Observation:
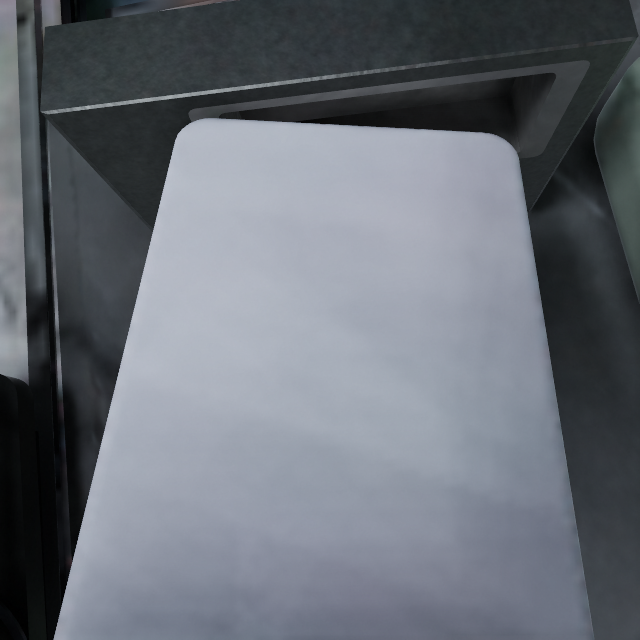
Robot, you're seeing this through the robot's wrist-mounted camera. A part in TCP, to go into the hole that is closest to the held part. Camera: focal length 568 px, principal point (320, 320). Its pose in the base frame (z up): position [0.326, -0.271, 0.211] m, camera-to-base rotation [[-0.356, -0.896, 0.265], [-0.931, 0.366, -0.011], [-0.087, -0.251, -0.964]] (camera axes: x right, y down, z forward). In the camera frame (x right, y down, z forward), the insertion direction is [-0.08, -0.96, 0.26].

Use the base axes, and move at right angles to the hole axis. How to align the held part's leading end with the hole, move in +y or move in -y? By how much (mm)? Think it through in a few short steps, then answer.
Move right ≈ 11.4 mm, along [-0.28, -0.96, 0.05]
Move away from the camera ≈ 10.3 mm, along [-0.01, -0.04, -1.00]
y: 11.4 × -0.96 + 10.3 × -0.04 = -11.4 mm
Answer: -y, 11.4 mm
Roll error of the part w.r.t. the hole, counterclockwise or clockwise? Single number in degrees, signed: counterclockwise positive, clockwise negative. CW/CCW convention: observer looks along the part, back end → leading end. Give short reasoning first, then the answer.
Across its leading end, its midline runs from (204, 162) to (484, 177)
Matched to the hole, that would run from (207, 173) to (487, 166)
So it's rolled about 6° clockwise
Answer: -6
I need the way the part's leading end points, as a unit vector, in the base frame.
[0.89, -0.37, -0.25]
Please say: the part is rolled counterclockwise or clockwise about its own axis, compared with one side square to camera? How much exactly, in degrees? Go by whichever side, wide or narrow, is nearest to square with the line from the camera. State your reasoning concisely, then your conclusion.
Across its leading end, its midline runs from (204, 162) to (484, 177)
Square to the camera, that would run from (205, 164) to (485, 174)
So it's rolled about 1° clockwise
Answer: clockwise, 1°
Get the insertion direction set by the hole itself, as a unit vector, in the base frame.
[0.96, -0.28, 0.00]
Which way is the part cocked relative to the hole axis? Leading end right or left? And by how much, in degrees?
right, 5°
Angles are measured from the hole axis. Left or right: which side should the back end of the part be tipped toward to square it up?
Right
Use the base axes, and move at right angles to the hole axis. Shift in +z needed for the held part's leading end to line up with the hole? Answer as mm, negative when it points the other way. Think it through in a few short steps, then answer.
Move right ≈ 11.4 mm, along [-0.28, -0.96, 0.05]
Move away from the camera ≈ 10.3 mm, along [-0.01, -0.04, -1.00]
z: 11.4 × 0.05 + 10.3 × -1.0 = -9.7 mm
Answer: -9.7
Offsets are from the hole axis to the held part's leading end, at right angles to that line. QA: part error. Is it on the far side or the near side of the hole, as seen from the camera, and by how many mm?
Near side, 10.3 mm
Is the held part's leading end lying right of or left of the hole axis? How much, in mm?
left, 11.4 mm
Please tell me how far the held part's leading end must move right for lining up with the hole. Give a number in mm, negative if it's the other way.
11.4
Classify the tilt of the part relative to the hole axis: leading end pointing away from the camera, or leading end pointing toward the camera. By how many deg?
away, 15°
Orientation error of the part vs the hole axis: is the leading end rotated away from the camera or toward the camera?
away
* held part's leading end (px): (344, 169)
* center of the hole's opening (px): (383, 135)
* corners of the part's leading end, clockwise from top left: (193, 113), (502, 130), (469, 216), (213, 202)
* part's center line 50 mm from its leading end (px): (336, 340)
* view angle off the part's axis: 46°
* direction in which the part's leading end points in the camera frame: [0.05, -0.87, 0.48]
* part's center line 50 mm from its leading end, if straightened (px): (362, 357)
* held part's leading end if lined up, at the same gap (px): (388, 182)
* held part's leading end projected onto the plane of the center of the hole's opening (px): (339, 120)
